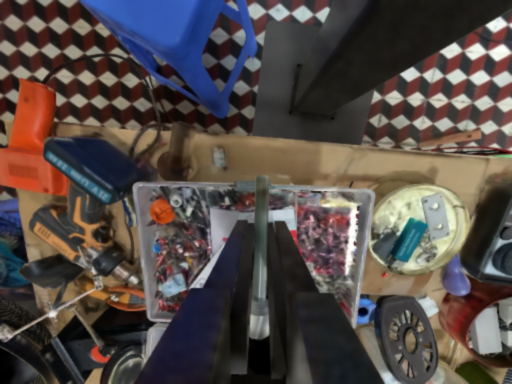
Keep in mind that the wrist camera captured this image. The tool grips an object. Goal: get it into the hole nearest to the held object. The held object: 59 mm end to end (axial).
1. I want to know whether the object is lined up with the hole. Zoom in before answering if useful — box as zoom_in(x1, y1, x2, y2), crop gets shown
zoom_in(150, 144, 390, 384)
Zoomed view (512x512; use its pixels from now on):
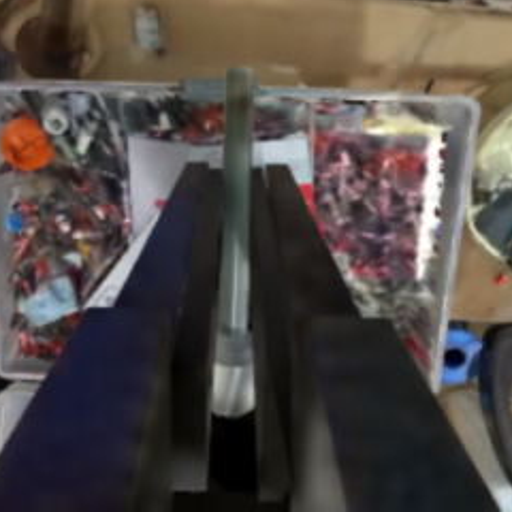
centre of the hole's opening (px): x=238, y=453
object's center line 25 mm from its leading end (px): x=235, y=262
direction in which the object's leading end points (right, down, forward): [-0.05, 1.00, 0.05]
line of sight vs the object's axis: 50.3°
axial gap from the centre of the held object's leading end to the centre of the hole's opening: 17.2 mm
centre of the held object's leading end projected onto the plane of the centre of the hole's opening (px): x=223, y=477
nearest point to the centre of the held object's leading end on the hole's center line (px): x=243, y=379
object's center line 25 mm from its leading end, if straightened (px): x=235, y=273
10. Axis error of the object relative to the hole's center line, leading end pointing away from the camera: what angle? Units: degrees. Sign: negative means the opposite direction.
-8.2
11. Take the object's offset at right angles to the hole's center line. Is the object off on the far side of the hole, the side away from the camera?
No
